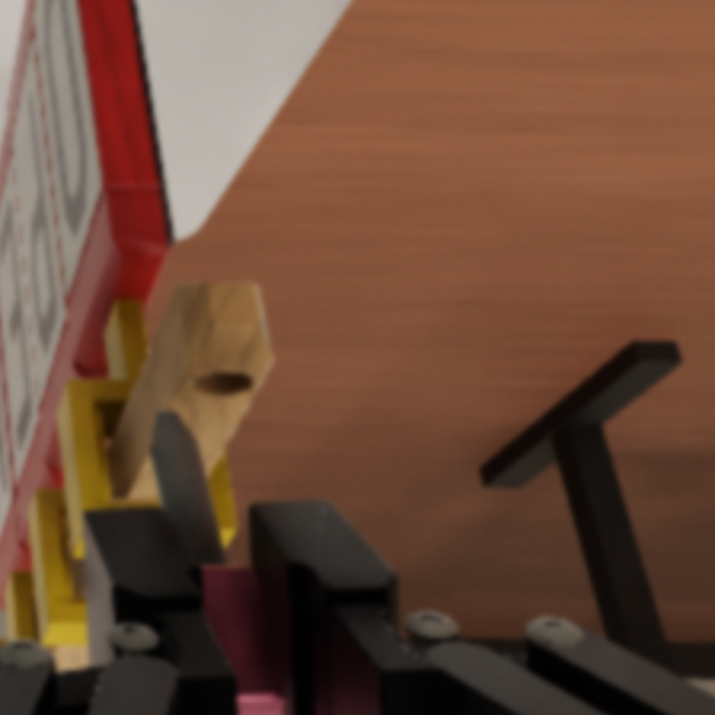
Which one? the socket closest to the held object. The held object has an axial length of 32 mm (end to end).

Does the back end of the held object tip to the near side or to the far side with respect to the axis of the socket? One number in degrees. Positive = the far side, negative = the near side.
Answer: -8
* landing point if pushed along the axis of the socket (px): (163, 393)
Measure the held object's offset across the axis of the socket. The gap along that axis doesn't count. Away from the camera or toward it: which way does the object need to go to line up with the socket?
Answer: toward
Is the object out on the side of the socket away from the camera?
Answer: Yes
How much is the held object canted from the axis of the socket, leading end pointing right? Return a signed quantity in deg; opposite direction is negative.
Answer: -4
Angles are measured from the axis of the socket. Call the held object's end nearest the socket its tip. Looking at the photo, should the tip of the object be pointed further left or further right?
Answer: It should be pointed further right.
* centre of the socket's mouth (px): (221, 383)
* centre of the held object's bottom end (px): (166, 413)
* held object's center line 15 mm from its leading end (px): (197, 549)
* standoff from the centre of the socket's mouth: 2.2 mm
